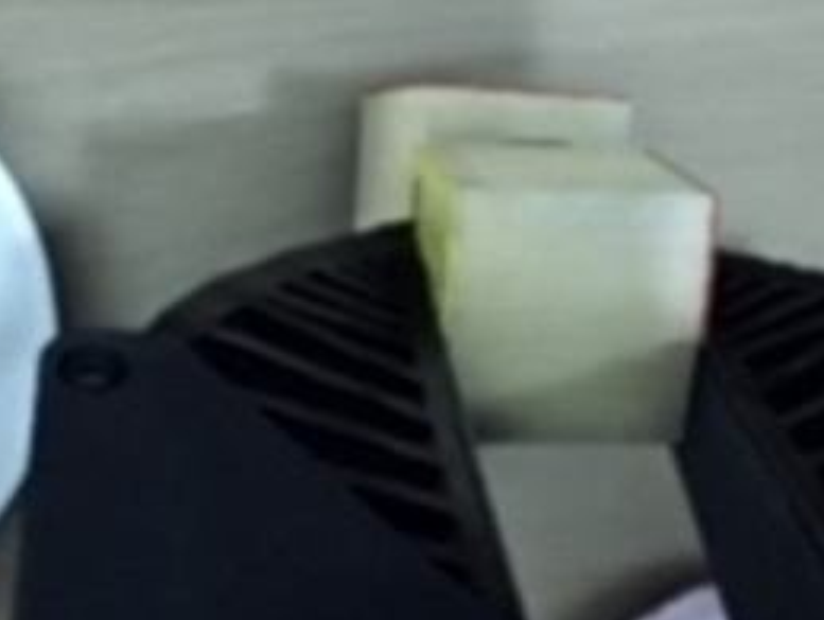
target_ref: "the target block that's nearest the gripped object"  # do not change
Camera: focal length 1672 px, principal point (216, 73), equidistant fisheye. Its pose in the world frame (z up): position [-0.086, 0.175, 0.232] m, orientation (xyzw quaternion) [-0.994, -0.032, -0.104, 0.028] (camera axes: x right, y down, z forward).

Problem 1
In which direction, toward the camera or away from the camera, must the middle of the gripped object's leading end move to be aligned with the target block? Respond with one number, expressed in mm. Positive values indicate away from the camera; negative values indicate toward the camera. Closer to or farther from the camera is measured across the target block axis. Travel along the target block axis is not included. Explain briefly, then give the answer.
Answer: Leading end at (522, 257), target block at (526, 203)
Gap along the axis ≈ 6.4 mm
Pushed straight on, it lands at (504, 255)
Its miss has a component of 17.1 px toward the camera
Scale that way ≈ 7.08 px/mm
Offset = 17.1 / 7.08 = 2.4 mm
Answer: 2.4
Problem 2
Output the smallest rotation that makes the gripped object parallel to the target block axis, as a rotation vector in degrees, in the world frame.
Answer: [-11, 9, 0]
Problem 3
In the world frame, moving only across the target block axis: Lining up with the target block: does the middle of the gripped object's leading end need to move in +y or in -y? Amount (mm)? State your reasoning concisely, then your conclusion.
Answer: Move down in the image ≈ -7.0 mm, along [-0.06, -1.00, 0.00]
Move away from the camera ≈ 2.4 mm, along [1.00, -0.06, 0.00]
y: -7.0 × -1.0 + 2.4 × -0.06 = 6.9 mm
Answer: +y, 6.9 mm
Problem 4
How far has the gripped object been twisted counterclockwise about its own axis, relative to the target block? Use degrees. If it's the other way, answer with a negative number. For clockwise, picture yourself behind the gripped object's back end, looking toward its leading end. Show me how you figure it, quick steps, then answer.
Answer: Across its leading end, its midline runs from (405, 255) to (636, 260)
Matched to the target block, that would run from (405, 250) to (636, 264)
So it's rolled about 2° counterclockwise
Answer: 2
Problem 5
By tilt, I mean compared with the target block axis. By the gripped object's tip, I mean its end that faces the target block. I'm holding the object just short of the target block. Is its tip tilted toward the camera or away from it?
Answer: Away from the camera.
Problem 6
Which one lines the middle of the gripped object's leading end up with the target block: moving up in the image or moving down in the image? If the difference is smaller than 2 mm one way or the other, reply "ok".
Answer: up
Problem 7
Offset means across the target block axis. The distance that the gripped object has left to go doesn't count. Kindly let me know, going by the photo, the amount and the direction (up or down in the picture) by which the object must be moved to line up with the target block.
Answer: Up, 7.0 mm
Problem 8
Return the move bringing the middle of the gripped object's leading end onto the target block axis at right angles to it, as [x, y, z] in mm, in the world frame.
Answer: [2.8, 6.8, 0.0]
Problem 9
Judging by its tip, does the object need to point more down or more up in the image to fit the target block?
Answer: down
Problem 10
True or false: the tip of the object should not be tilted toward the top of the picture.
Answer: True
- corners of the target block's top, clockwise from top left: (427, 79), (632, 94), (620, 322), (414, 317)
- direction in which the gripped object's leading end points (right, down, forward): [-0.03, -0.14, 0.99]
